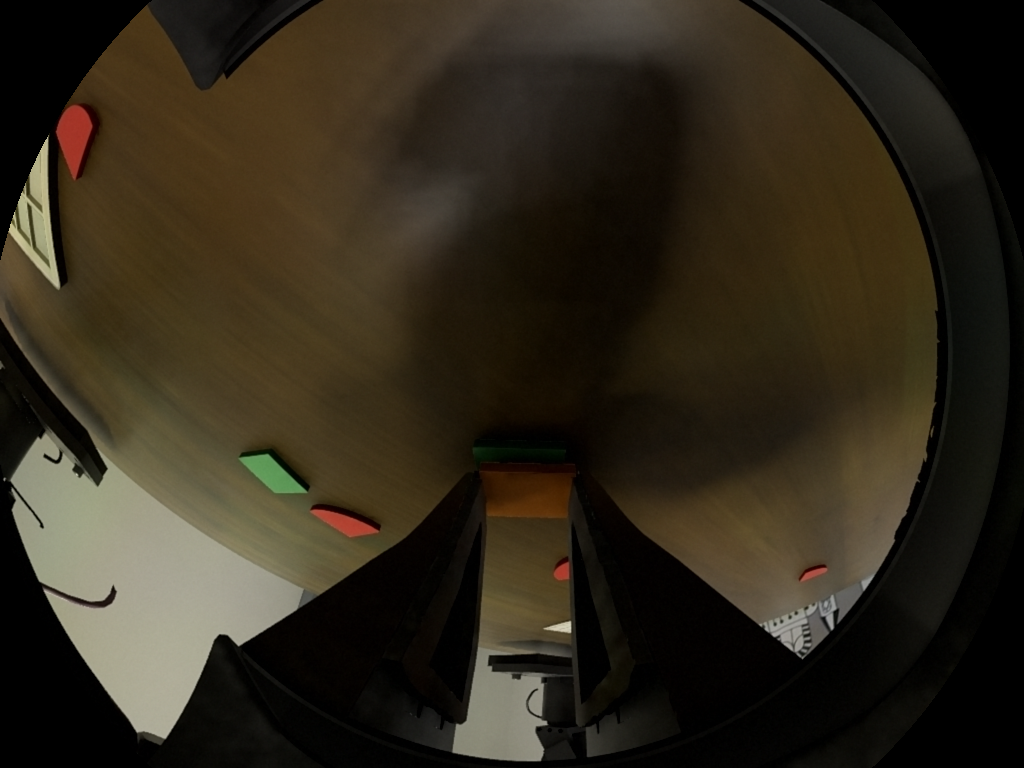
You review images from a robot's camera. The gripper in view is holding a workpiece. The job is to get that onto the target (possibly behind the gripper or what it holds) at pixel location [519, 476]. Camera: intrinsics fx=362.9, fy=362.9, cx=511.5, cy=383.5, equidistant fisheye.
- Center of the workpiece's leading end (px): (527, 487)
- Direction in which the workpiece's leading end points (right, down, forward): [0.06, -0.67, 0.74]
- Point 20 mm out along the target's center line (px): (514, 538)
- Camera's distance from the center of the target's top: 10.5 cm
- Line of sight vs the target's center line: 56°
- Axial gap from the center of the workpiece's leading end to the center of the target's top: 3.2 mm
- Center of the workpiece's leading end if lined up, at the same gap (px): (519, 485)
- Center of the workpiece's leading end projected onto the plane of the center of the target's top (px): (528, 478)
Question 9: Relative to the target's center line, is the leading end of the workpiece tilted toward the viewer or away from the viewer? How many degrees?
1° toward
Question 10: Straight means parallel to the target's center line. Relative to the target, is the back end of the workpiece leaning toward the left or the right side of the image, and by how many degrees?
Toward the right side, 2 degrees
